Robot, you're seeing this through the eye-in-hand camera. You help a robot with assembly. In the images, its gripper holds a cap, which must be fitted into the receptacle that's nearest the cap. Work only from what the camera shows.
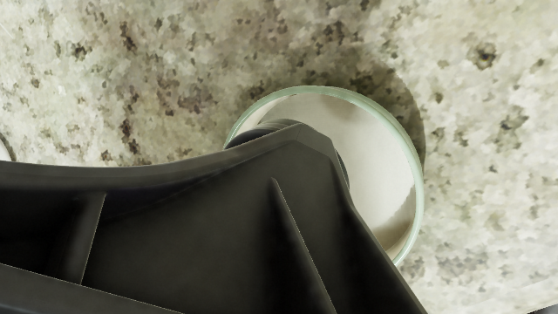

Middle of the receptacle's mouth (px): (311, 194)
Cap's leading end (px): (291, 179)
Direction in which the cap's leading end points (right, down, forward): [0.51, -0.34, 0.79]
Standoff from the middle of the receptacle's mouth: 12 mm
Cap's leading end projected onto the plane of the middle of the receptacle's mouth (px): (305, 167)
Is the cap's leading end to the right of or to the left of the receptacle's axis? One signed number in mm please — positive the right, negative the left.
-3
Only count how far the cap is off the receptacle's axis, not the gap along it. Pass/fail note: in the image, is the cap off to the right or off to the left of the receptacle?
Off to the left
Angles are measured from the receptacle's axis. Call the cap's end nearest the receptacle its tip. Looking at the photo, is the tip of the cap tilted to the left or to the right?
To the right.
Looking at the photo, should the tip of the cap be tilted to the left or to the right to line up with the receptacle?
To the left.
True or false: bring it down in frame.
True
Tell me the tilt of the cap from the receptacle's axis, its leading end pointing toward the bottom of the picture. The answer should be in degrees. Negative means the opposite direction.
-6
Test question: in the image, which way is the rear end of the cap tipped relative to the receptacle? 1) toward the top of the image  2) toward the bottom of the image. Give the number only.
2
